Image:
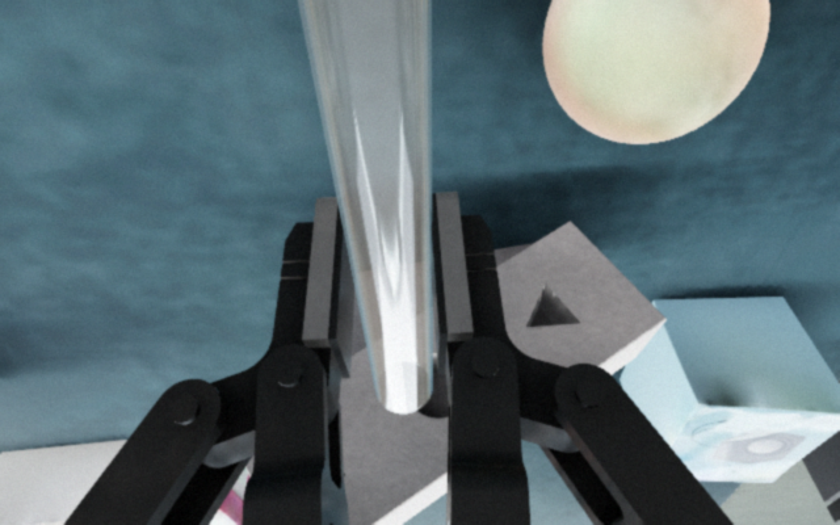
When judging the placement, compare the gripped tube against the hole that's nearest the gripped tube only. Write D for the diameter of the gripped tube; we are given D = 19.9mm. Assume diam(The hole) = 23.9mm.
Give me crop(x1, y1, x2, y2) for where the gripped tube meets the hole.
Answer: crop(310, 220, 560, 470)
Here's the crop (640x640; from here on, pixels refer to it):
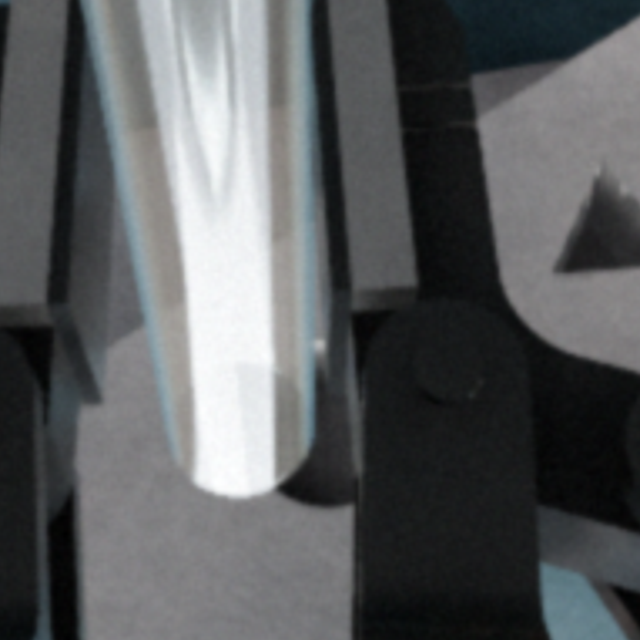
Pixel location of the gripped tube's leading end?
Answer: x=241, y=426
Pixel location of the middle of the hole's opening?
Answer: x=328, y=421
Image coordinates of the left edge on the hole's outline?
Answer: x=244, y=439
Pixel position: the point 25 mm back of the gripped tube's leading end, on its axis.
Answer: x=232, y=336
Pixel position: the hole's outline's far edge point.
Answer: x=310, y=342
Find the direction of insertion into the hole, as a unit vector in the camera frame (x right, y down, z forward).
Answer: [0.06, 0.50, 0.87]
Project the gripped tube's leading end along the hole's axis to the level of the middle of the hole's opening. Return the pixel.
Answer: x=246, y=443
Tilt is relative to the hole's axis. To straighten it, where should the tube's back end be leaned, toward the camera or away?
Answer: It should be leaned toward the camera.
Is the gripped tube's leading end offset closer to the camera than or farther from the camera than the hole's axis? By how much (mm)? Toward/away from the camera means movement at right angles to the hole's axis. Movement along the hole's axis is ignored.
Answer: 0.5 mm closer
